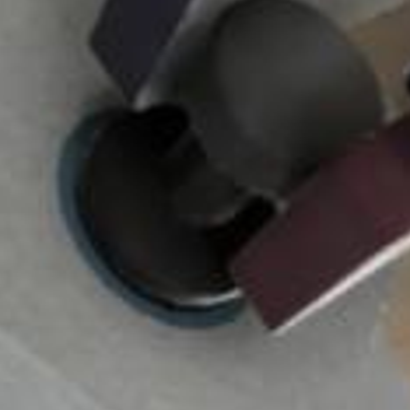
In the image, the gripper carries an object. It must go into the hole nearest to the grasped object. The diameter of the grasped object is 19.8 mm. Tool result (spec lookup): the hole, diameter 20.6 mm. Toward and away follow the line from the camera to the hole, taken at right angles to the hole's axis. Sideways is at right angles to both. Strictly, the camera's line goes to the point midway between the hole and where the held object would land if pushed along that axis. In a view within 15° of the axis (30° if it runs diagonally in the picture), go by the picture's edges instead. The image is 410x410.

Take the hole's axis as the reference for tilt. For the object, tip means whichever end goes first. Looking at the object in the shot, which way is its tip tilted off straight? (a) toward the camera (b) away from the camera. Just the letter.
b
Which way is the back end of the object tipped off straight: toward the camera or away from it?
The back end is tipped toward the camera.
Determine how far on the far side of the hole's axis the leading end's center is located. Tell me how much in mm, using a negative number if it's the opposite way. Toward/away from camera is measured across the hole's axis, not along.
-0.5
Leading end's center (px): [174, 210]
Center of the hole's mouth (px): [168, 214]
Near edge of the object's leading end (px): [107, 267]
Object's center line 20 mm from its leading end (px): [291, 94]
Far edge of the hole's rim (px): [221, 170]
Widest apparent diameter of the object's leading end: 211 px
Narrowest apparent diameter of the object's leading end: 163 px
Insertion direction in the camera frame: [-0.59, 0.35, 0.73]
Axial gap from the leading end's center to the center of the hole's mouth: 1.5 mm
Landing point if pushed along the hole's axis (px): [166, 217]
